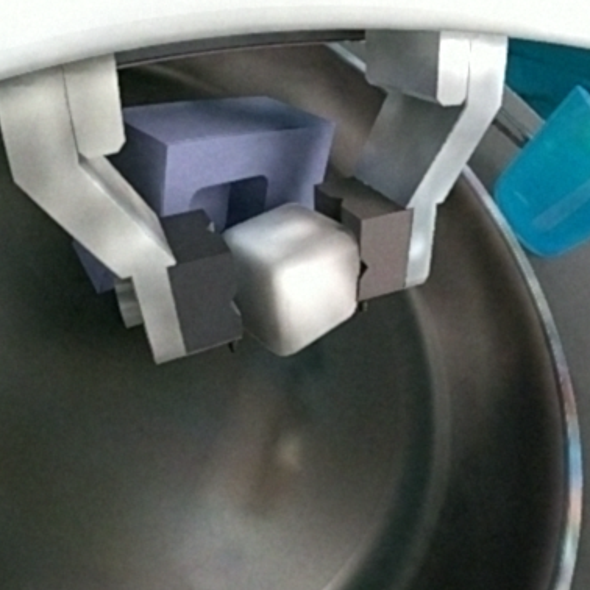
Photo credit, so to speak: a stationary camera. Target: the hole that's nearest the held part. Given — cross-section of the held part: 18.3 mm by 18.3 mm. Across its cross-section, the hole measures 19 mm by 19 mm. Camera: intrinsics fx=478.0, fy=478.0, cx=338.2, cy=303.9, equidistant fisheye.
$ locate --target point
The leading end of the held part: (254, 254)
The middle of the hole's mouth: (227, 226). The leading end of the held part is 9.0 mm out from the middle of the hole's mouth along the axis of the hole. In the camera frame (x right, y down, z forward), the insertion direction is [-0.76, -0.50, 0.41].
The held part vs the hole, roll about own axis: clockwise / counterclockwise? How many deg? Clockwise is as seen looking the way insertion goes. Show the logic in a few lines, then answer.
Across its leading end, its midline runs from (214, 274) to (291, 236)
Matched to the hole, that would run from (214, 266) to (291, 244)
So it's rolled about 10° counterclockwise
Answer: 10° counterclockwise

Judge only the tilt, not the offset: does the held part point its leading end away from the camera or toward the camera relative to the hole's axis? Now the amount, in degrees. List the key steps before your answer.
Leading end at (254, 254)
10 mm back along its center line: (291, 278)
If it were straight, that would be at (294, 281)
The difference has a component of 3.5 px toward the camera
At about 3.01 px/mm, that's 3.5 / 3.01 = 1.2 mm
Its tail end leans asin(1.2 / 10) = 7° that way, so its leading end points away from the camera
Answer: 7° away

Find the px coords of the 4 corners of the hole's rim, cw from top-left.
(190, 189), (270, 172), (256, 255), (184, 282)

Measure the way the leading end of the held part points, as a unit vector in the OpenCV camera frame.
[-0.72, -0.46, 0.52]

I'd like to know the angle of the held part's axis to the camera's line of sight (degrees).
47

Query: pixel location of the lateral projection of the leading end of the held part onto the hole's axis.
(258, 246)

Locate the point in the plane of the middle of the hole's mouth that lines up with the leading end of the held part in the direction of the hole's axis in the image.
(223, 233)
